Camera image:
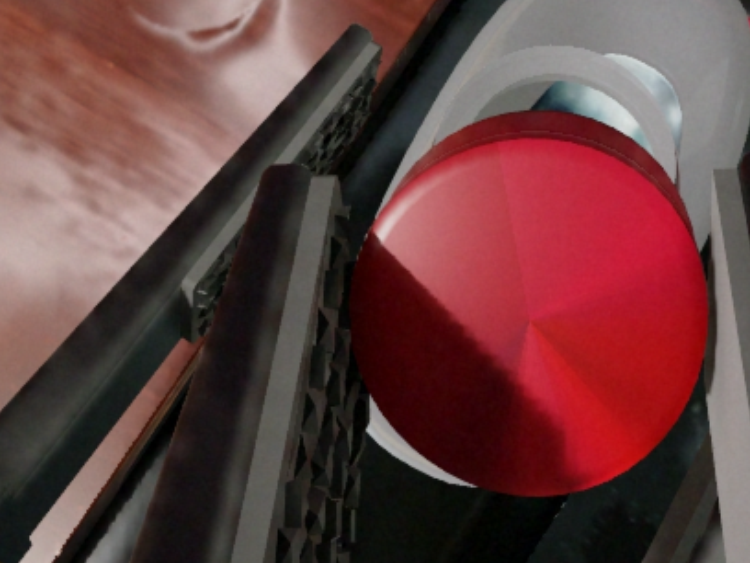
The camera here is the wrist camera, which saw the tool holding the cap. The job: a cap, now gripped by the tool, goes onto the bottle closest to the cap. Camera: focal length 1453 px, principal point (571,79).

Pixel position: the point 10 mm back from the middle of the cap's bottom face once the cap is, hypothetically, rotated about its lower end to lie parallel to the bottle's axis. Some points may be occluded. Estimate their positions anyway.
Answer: (536,270)
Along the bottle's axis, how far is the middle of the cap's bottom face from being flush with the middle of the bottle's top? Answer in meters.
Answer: Can't tell exactly when looking along the axis: probably 0.0000 to 0.0150 m. A side view would help.
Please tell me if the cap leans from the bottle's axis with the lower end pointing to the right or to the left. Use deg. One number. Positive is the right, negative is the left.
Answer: 1
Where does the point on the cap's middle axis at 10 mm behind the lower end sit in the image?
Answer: (533,297)
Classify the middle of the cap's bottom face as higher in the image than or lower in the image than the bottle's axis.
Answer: lower
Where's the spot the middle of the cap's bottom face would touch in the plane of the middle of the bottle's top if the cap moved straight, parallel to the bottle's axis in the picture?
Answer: (538,275)
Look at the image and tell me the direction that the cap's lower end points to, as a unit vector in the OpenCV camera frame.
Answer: [0.01, -0.08, 1.00]
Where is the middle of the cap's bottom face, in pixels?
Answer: (537,272)
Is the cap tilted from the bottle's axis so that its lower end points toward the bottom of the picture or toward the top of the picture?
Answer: up
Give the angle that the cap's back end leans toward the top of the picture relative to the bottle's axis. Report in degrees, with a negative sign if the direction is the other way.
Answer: -14
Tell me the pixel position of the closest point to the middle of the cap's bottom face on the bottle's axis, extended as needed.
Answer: (554,153)
